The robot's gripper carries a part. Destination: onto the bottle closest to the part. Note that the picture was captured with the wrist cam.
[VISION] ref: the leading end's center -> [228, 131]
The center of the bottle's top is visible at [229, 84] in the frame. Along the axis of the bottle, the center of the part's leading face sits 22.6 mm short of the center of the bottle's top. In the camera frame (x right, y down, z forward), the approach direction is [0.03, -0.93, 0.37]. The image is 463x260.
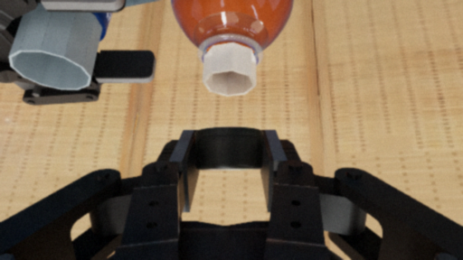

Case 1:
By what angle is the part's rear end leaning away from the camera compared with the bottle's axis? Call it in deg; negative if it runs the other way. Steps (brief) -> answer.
Leading end at [228, 131]
10 mm back along its center line: [229, 153]
If it were straight, that would be at [228, 152]
The difference has a component of 1.6 px away from the camera
At about 0.68 px/mm, that's 1.6 / 0.68 = 2.4 mm
Its rear end leans asin(2.4 / 10) = 14° that way, so its leading end points toward the camera
Answer: 14
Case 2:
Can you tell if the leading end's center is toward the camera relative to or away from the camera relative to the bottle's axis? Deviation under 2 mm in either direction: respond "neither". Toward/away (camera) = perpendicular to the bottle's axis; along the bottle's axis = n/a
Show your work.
Leading end at [228, 131], bottle at [229, 84]
Gap along the axis ≈ 22.6 mm
Pushed straight on, it lands at [230, 88]
Its miss has a component of 4.2 px away from the camera
Scale that way ≈ 1.05 px/mm
Offset = 4.2 / 1.05 = 4.0 mm
Answer: away
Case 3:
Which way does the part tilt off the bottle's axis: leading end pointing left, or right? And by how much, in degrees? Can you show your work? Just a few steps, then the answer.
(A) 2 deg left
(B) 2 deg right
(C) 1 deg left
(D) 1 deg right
Leading end at [228, 131]
10 mm back along its center line: [229, 153]
If it were straight, that would be at [228, 152]
The difference has a component of 0.9 px right
At about 2.24 px/mm, that's 0.9 / 2.24 = 0.4 mm
Its rear end leans asin(0.4 / 10) = 2° that way, so its leading end points left
Answer: A
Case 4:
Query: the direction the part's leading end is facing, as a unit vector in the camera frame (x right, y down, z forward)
[-0.01, -0.99, 0.15]
